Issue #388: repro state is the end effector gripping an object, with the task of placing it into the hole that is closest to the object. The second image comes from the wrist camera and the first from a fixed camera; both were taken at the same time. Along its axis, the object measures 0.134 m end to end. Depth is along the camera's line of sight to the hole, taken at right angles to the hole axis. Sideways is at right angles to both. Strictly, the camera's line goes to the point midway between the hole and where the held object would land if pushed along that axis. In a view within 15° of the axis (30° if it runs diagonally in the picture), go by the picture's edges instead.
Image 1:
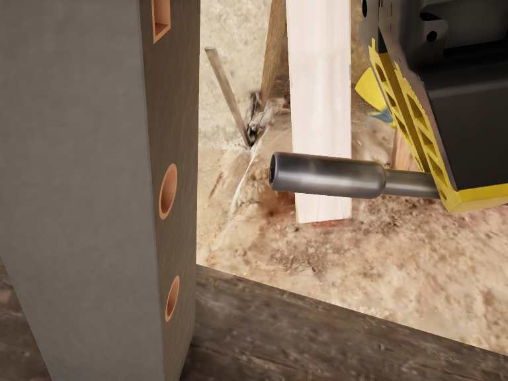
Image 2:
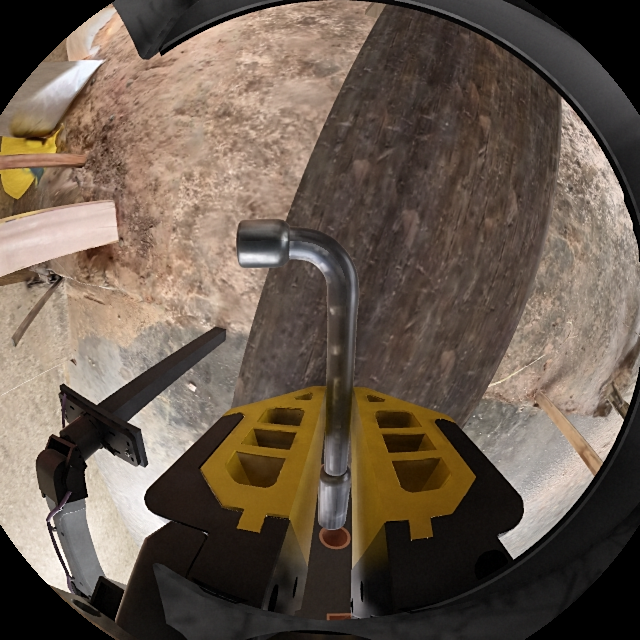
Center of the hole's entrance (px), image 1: [168, 191]
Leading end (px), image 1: [271, 170]
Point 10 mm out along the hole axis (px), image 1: [196, 196]
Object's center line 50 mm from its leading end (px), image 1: [407, 182]
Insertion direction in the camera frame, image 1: [-0.98, -0.17, 0.06]
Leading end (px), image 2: [331, 520]
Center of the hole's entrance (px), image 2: [335, 536]
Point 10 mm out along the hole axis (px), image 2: [339, 529]
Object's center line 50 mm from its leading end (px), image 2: [334, 450]
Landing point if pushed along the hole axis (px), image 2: [318, 546]
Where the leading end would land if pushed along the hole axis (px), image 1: [177, 154]
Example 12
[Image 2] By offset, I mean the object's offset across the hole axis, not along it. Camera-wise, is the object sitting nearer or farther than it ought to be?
nearer
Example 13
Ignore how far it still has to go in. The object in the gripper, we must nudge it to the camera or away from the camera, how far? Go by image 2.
Away from the camera, 12 mm.
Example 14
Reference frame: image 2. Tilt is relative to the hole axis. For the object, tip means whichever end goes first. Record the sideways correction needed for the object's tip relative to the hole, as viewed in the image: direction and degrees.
Left, 12°
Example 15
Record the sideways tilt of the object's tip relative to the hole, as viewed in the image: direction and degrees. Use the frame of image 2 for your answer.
Right, 12°
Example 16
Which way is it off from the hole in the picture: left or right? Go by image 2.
Left
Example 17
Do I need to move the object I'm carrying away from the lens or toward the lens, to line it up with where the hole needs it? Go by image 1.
I need to move it toward the lens.
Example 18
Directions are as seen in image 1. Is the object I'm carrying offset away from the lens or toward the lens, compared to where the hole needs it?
It's offset away from the lens.
